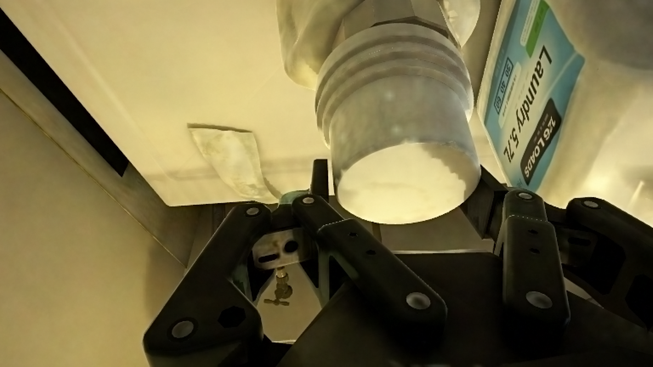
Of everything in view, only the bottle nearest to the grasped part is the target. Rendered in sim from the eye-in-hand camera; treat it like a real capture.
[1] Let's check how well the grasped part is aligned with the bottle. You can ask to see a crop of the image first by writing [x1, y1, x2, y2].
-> [240, 0, 500, 260]
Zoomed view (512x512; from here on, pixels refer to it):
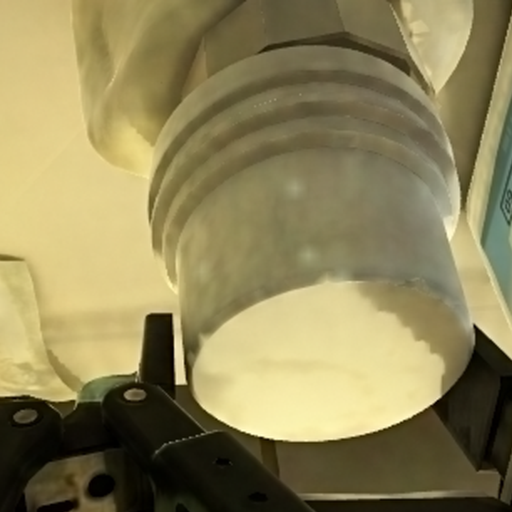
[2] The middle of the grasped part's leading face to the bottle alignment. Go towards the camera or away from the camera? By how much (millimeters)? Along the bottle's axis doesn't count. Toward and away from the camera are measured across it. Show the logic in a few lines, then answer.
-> Leading end at (292, 178), bottle at (309, 156)
Gap along the axis ≈ 3.1 mm
Pushed straight on, it lands at (291, 170)
Its miss has a component of 9.4 px away from the camera
Scale that way ≈ 3.07 px/mm
Offset = 9.4 / 3.07 = 3.1 mm
=> towards, 3.1 mm
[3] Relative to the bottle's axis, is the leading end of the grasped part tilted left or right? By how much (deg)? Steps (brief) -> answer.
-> Leading end at (292, 178)
50 mm back along its center line: (318, 325)
If it were straight, that would be at (321, 326)
The difference has a component of 2.4 px left
At about 4.71 px/mm, that's 2.4 / 4.71 = 0.5 mm
Its back end leans asin(0.5 / 50) = 1° that way, so its leading end points right
=> right, 1 degree
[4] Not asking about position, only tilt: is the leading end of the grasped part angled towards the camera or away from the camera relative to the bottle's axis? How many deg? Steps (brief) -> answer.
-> Leading end at (292, 178)
50 mm back along its center line: (318, 325)
If it were straight, that would be at (321, 326)
The difference has a component of 1.2 px towards the camera
At about 2.86 px/mm, that's 1.2 / 2.86 = 0.4 mm
Its back end leans asin(0.4 / 50) = 0° that way
=> 0 degrees
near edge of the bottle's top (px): (287, 40)
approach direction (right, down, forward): [-0.02, -0.80, 0.60]
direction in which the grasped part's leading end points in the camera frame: [-0.01, -0.80, 0.60]
